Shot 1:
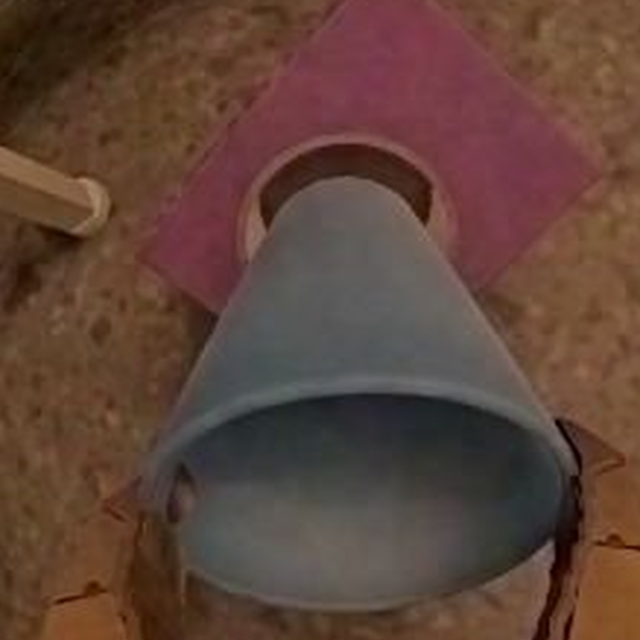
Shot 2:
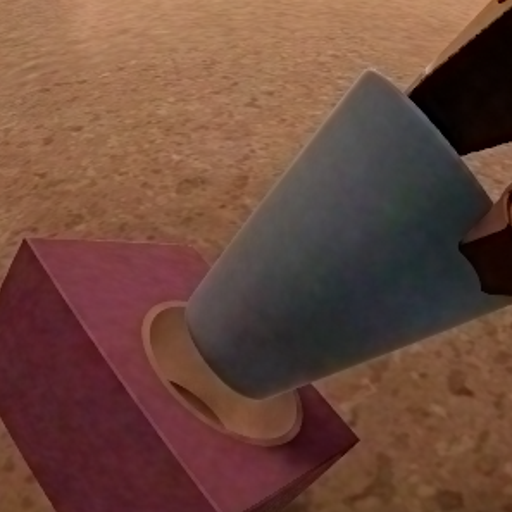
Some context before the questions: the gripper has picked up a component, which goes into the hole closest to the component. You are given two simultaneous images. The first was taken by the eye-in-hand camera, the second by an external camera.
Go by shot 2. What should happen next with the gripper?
Swing the component's rear end 12 degrees to the left and 5 degrees toward the viewer, pivoting on its leading end. Shift the component 4 mm to the right and 2 mm away from the viewer. Then slide it straight in.
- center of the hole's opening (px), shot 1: (347, 242)
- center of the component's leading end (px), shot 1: (344, 237)
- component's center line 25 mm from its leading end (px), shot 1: (347, 294)
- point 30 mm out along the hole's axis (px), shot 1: (350, 288)
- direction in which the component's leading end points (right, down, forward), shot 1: [-0.05, -0.67, 0.74]
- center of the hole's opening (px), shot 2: (226, 367)
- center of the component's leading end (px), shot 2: (226, 349)
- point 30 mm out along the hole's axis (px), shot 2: (278, 306)
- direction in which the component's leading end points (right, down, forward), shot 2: [-0.75, 0.56, 0.35]
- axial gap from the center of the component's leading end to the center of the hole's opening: 7 mm
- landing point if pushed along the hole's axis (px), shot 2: (215, 363)
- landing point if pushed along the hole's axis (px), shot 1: (344, 228)
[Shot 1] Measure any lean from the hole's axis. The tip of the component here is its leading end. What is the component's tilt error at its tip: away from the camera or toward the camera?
The tip is off by 13° toward the camera.
